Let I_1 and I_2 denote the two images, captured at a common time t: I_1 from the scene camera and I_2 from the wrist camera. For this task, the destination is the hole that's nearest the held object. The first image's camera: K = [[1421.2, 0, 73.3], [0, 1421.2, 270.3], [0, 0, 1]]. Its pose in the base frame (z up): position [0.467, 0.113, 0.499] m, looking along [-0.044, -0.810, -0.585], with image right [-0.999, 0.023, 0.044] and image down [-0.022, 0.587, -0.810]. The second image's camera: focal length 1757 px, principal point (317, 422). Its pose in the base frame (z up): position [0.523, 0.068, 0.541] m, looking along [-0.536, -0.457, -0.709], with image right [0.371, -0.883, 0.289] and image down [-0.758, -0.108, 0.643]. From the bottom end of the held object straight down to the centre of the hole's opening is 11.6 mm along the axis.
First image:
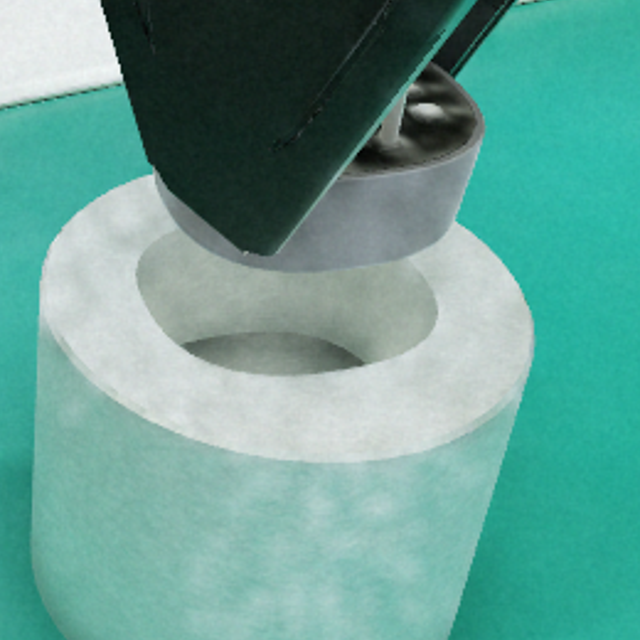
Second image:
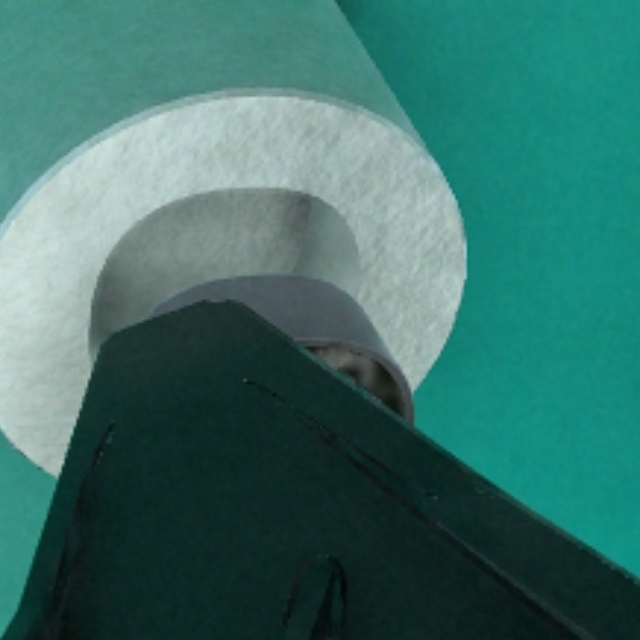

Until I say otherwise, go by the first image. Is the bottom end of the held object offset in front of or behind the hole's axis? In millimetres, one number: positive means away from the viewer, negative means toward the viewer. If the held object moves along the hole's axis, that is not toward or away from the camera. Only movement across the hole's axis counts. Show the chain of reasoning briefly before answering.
The first image: leading end at (301, 198), hole at (285, 287)
The second image: leading end at (238, 392), hole at (226, 318)
Let g be the gap along the axis, d the offset away from the first image's camera, and s the offset to the right in the first image
s ≈ 0.1 mm
In the first image it looks 8.1 mm out along the axis: 0.81 g + 0.58 d = 8.1
In the second image it looks -1.5 mm across the axis (right is positive): 0.61 d - 0.79 s = -1.5
Solving: g = 11.7 mm, d = -2.3 mm
Answer: -2.3
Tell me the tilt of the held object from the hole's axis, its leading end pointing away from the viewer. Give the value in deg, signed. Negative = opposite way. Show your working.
Leading end at (301, 198)
10 mm back along its center line: (318, 102)
If it were straight, that would be at (317, 101)
The difference has a component of 0.6 px toward the viewer
At about 5.53 px/mm, that's 0.6 / 5.53 = 0.1 mm
Its rear end leans asin(0.1 / 10) = 1° that way, so its leading end points away from the viewer
Answer: 1
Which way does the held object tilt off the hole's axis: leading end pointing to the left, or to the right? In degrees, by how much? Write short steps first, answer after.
Leading end at (301, 198)
10 mm back along its center line: (318, 102)
If it were straight, that would be at (317, 101)
The difference has a component of 1.2 px to the right
At about 11.75 px/mm, that's 1.2 / 11.75 = 0.1 mm
Its rear end leans asin(0.1 / 10) = 1° that way, so its leading end points to the left
Answer: left, 1°
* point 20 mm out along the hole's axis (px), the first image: (315, 105)
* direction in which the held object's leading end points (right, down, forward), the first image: [-0.05, 0.80, 0.59]
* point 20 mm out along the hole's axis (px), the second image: (287, 462)
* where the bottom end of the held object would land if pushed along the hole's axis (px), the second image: (206, 311)
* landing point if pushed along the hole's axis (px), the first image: (284, 301)
